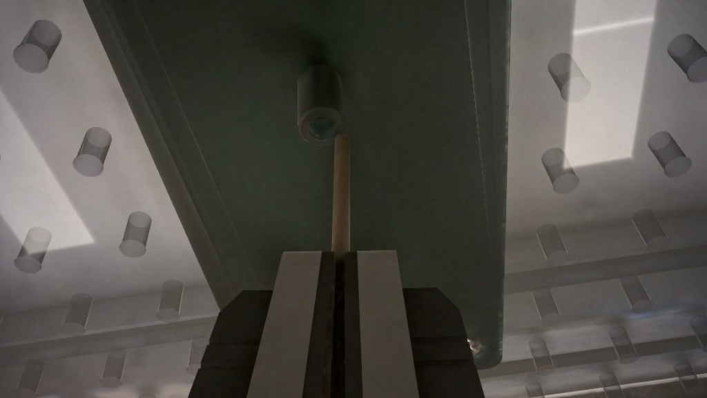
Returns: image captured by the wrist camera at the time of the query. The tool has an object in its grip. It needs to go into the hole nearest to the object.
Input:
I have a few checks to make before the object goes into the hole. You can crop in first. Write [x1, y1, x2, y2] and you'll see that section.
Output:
[250, 60, 420, 230]
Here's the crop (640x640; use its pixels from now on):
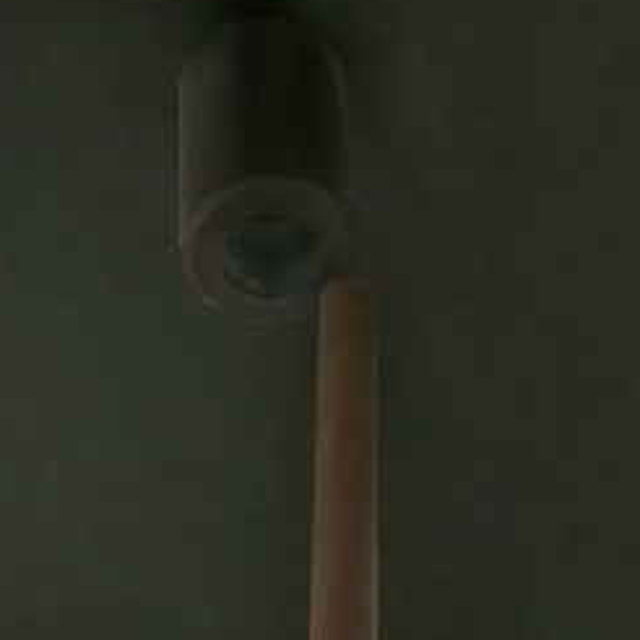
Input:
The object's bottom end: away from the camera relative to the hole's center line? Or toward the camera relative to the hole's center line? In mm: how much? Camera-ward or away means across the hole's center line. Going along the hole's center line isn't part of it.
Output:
away, 1.0 mm
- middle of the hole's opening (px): x=271, y=256
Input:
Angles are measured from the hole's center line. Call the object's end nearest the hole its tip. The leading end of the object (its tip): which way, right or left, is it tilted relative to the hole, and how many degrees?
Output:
Right, 4°
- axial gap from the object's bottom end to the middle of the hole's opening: 2.0 mm
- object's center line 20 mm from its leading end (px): x=343, y=614
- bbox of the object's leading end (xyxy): [320, 273, 376, 318]
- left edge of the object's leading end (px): x=320, y=296
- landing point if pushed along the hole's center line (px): x=345, y=269
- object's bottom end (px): x=348, y=295
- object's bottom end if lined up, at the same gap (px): x=273, y=283
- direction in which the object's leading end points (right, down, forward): [0.00, -0.67, 0.74]
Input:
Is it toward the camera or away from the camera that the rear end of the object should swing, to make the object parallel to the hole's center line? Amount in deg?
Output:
toward, 1°
